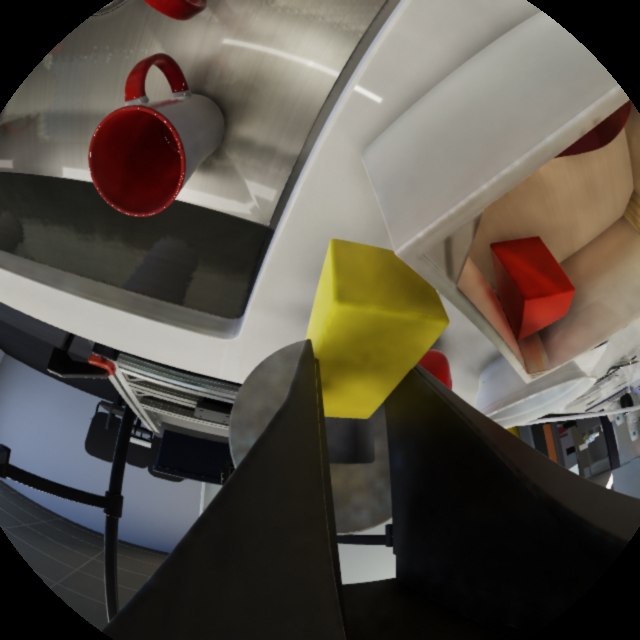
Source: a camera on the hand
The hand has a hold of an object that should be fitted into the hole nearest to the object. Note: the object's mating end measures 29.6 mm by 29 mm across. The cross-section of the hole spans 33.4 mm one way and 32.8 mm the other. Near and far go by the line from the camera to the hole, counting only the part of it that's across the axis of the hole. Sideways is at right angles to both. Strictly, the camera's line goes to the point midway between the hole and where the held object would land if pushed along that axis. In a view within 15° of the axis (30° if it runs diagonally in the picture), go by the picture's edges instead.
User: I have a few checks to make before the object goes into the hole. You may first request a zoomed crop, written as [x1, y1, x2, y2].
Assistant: [180, 210, 480, 510]
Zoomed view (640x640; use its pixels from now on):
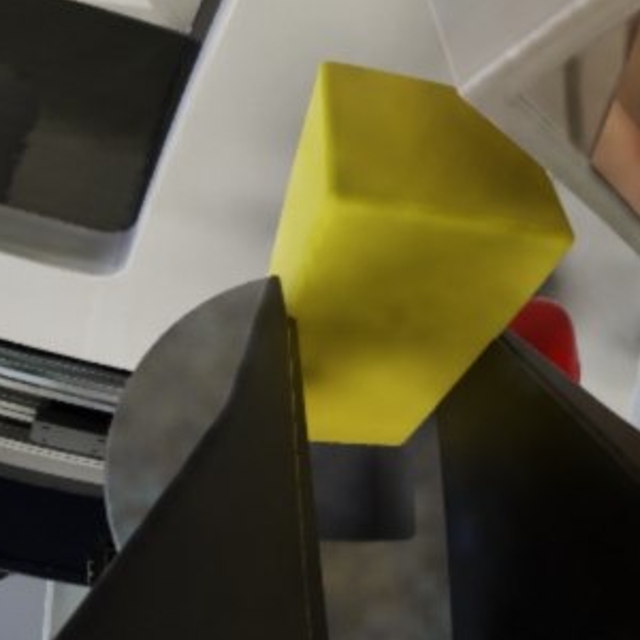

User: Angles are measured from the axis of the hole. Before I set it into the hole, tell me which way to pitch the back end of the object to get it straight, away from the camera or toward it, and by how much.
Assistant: Toward the camera by 7°

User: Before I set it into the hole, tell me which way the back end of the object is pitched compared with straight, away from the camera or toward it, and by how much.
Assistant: Away from the camera by 7°

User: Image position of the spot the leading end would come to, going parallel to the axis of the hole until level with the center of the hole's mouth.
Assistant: (316, 399)

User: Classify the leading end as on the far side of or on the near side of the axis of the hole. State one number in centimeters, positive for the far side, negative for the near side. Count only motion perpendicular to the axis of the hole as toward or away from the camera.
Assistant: 1.05

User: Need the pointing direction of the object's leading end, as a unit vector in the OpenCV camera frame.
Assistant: [-0.19, 0.66, 0.72]

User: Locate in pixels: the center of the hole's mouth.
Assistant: (338, 465)

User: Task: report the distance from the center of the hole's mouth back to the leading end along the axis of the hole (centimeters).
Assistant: 1.43 cm

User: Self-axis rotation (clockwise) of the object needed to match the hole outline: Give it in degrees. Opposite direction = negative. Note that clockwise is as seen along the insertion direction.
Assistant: 0

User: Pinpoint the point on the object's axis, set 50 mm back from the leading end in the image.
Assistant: (413, 195)

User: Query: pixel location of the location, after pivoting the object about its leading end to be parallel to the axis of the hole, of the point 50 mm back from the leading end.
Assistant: (396, 223)

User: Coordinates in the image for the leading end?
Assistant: (327, 376)

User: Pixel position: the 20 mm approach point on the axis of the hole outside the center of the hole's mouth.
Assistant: (359, 441)

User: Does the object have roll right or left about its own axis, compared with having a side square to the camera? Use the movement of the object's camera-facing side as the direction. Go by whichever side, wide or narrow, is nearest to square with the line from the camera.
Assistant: Right

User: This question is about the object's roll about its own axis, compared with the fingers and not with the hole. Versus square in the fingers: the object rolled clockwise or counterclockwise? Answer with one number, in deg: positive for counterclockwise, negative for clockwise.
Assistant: 1

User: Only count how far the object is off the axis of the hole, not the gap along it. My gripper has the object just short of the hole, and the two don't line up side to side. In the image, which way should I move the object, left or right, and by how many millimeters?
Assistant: Right, 11.6 mm

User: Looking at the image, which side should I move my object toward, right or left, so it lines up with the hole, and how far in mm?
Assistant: Right, 11.6 mm
